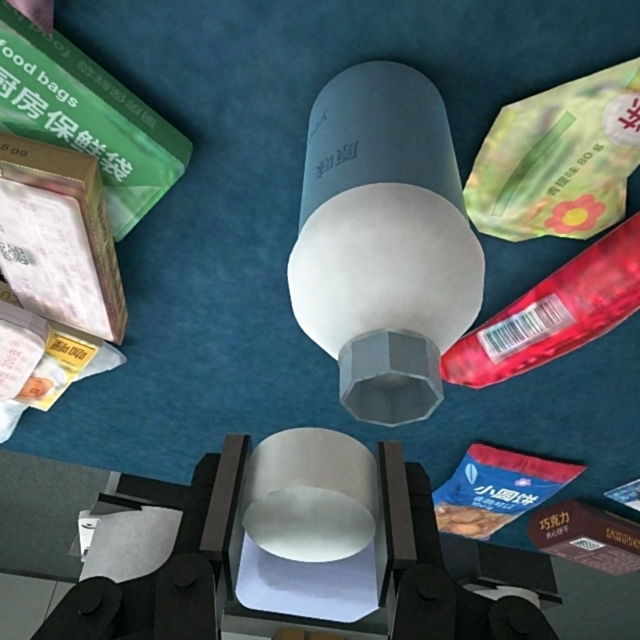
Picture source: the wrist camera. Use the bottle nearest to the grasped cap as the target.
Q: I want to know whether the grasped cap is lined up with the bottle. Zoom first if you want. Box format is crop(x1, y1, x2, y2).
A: crop(100, 270, 470, 640)
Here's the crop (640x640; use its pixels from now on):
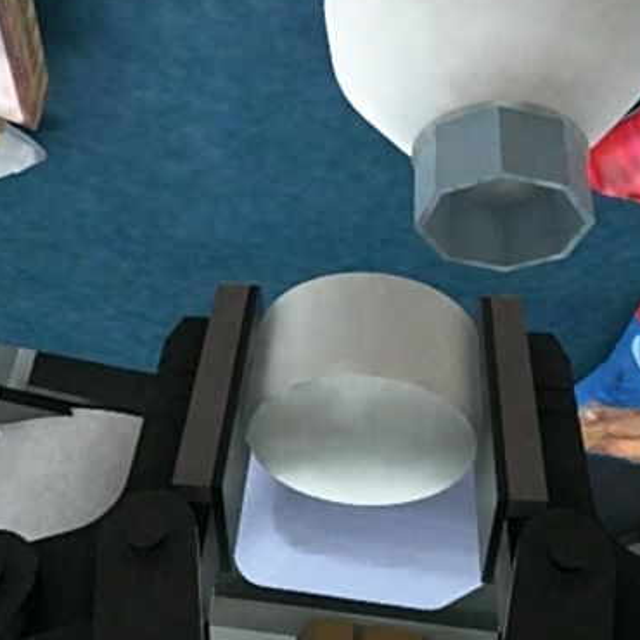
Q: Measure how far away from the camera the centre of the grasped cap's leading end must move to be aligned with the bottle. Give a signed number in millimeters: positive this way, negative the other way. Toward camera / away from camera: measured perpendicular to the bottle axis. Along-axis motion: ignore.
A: -6
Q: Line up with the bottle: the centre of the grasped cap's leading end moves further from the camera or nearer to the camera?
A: nearer
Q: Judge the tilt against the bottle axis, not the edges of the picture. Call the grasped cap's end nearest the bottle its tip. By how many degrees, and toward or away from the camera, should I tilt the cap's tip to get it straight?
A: 10.8 degrees, toward the camera.
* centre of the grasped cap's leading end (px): (368, 346)
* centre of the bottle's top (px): (503, 225)
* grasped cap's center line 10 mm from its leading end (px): (364, 400)
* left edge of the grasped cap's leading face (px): (258, 345)
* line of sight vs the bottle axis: 56.8°
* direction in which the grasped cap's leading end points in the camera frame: [0.05, -0.61, 0.79]
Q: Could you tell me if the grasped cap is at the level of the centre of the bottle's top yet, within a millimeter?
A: no
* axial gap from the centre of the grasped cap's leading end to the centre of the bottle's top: 20 mm
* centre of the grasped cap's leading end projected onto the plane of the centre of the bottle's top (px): (374, 241)
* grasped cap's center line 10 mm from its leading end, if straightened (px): (365, 406)
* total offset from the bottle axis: 23 mm
